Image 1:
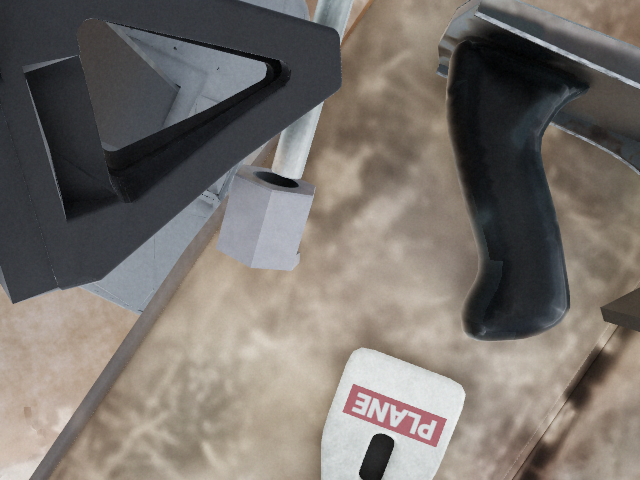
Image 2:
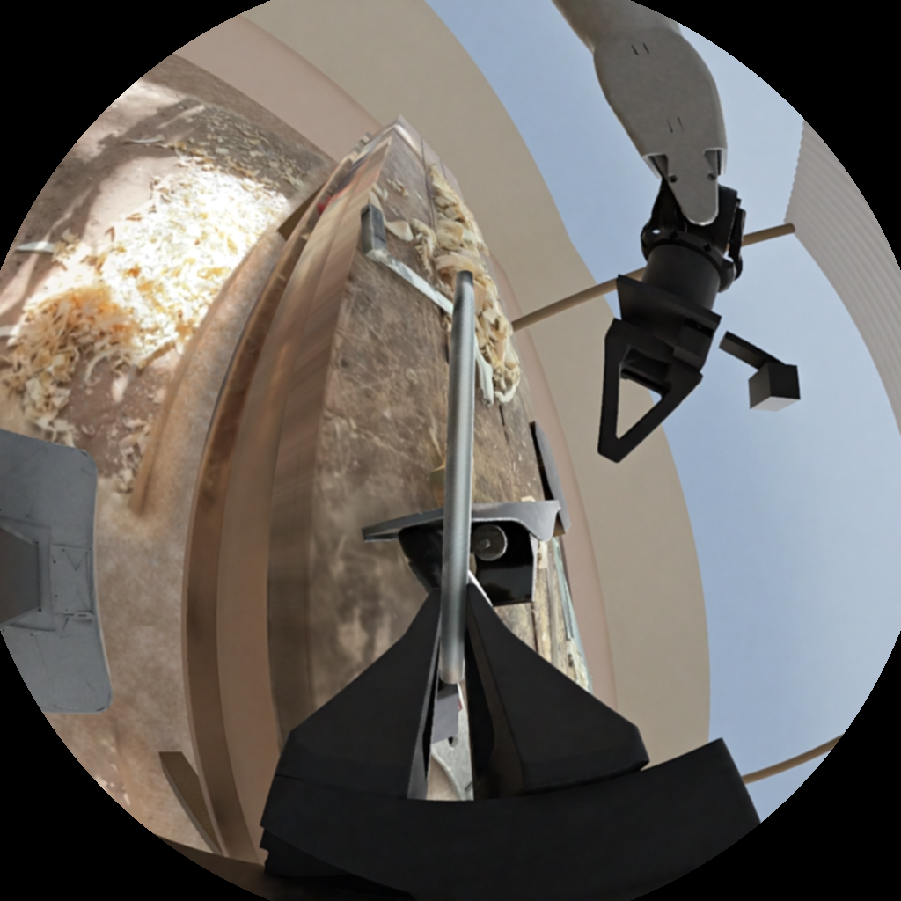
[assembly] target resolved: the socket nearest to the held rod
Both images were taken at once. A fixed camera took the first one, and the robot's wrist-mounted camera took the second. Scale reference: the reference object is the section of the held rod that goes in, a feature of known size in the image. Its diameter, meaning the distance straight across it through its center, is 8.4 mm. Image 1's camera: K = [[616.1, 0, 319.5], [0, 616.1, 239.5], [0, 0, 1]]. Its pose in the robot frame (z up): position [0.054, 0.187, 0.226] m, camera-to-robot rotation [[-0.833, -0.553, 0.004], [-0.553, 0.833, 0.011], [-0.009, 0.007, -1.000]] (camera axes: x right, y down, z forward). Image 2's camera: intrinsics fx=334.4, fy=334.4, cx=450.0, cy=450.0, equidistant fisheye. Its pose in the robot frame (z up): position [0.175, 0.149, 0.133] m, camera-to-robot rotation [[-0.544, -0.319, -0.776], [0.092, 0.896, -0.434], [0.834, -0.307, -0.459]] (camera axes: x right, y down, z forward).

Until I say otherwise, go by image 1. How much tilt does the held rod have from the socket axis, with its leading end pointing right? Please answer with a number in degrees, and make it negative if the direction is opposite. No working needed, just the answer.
0
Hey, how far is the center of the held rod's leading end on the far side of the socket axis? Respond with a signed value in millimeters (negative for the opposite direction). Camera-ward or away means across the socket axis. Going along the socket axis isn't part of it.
-8.6
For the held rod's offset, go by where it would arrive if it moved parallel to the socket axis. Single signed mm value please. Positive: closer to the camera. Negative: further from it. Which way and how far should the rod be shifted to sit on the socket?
-8.6
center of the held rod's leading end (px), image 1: x=285, y=175
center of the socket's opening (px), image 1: x=277, y=179
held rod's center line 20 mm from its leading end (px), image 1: x=306, y=102
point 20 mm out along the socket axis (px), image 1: x=296, y=110
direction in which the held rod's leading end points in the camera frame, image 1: [-0.29, 0.90, 0.32]
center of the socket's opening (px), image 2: x=427, y=682
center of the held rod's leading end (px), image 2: x=451, y=678
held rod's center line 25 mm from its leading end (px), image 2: x=454, y=620
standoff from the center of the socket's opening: 3.7 mm
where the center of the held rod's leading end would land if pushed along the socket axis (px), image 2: x=451, y=686
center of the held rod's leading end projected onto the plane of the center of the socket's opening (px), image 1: x=281, y=188
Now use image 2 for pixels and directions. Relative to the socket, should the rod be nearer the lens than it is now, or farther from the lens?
Farther
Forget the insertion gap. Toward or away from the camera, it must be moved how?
Away from the camera
